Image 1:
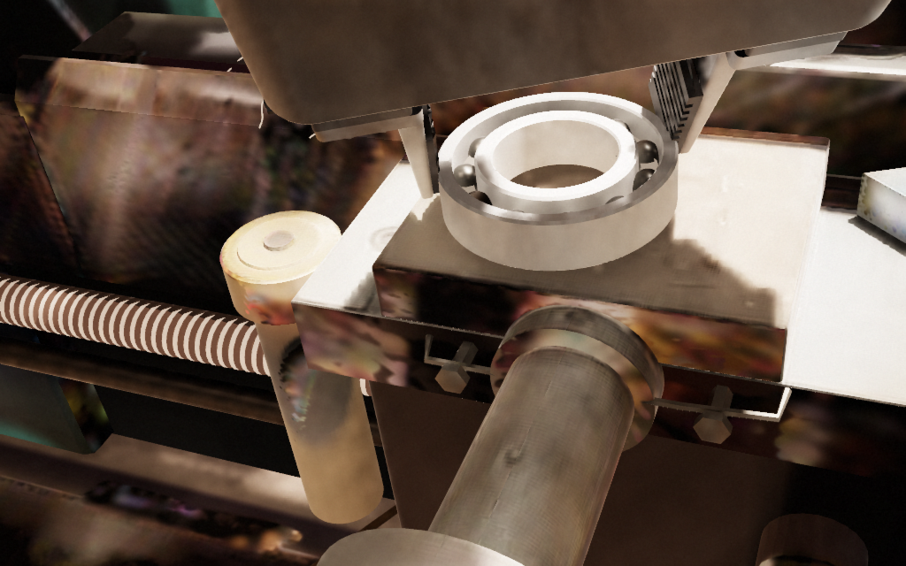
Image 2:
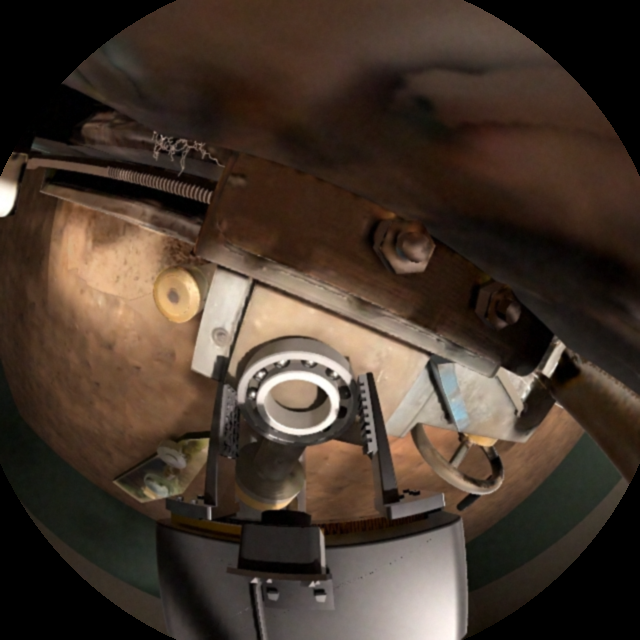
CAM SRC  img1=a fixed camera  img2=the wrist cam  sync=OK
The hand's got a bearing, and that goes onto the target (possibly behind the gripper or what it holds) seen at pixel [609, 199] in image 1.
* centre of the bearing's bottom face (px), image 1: [558, 199]
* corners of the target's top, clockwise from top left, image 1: [481, 106], [831, 137], [788, 330], [368, 266]
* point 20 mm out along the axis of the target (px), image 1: [607, 142]
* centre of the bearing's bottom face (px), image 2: [299, 389]
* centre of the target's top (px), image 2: [324, 379]
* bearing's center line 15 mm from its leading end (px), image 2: [297, 404]
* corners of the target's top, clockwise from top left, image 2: [259, 270], [438, 346], [368, 448], [218, 402]
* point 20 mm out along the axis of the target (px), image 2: [326, 399]
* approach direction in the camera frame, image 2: [-0.03, -0.32, 0.95]
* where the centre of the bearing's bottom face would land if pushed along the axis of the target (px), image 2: [299, 385]
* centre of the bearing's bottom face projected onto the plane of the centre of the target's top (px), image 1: [559, 212]
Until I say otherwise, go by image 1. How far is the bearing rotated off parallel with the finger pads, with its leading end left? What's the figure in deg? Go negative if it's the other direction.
0
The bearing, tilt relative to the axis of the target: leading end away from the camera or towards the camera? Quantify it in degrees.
away, 1 degree
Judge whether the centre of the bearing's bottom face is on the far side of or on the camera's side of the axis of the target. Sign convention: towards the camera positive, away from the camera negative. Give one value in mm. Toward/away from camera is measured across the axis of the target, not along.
5
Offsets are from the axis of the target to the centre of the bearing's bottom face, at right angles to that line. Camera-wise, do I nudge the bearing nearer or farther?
farther
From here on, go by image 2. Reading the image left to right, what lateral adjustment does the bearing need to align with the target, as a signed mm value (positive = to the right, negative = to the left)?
+16 mm
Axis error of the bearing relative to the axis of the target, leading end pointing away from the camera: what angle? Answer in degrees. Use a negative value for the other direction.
-1
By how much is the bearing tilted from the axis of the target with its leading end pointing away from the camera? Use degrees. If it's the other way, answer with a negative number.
-1
